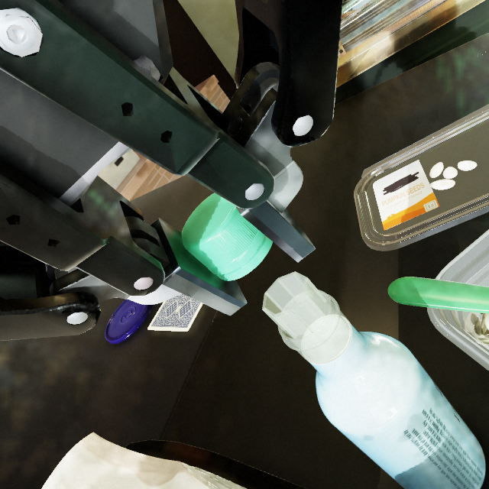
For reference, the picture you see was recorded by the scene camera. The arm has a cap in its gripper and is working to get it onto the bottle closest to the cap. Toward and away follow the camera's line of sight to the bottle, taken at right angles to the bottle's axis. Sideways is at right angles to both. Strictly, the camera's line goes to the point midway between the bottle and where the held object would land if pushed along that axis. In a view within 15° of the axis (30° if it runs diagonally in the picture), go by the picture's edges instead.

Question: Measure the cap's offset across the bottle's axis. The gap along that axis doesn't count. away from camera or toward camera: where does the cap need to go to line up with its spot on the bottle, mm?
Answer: away from camera, 1.7 mm
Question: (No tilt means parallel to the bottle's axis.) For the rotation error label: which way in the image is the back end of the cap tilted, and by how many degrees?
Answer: Left, 3°
